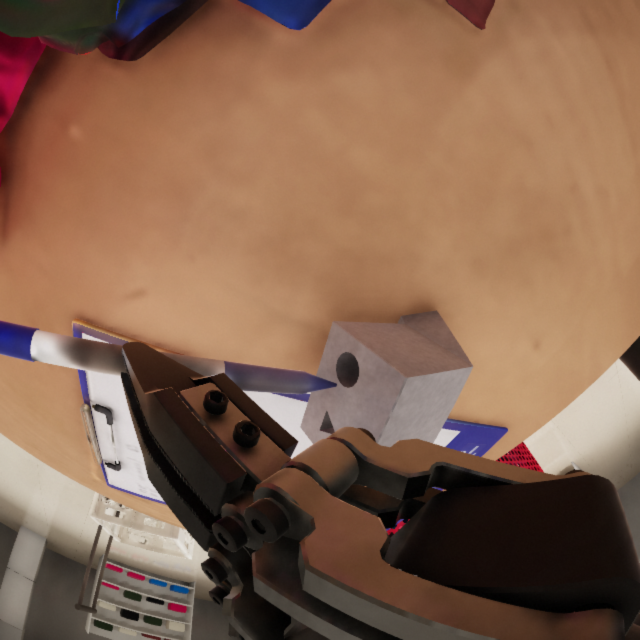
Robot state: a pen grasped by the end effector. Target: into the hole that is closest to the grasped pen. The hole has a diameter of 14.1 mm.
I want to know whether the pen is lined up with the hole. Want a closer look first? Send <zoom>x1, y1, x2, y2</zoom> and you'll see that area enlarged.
<zoom>250, 290, 400, 440</zoom>
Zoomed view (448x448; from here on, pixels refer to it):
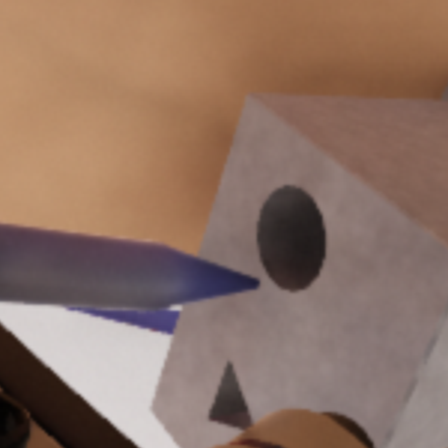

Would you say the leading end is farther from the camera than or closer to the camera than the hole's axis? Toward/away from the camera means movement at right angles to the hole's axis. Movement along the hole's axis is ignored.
Farther

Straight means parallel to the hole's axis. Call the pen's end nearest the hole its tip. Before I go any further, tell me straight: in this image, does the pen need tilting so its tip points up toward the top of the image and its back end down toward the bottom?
Yes

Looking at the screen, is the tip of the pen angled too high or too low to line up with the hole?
Too low

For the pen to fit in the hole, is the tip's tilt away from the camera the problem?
No

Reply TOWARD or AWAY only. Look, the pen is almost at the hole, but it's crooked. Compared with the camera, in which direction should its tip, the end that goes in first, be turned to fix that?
AWAY
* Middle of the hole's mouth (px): (290, 238)
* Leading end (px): (256, 283)
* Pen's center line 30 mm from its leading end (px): (52, 267)
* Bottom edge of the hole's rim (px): (295, 292)
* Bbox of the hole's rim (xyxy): [257, 185, 326, 290]
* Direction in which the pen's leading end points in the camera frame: [0.86, 0.16, 0.49]
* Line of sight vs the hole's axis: 50 degrees
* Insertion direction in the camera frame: [0.81, 0.03, 0.58]
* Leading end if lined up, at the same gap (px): (284, 239)
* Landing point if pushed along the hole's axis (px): (262, 283)
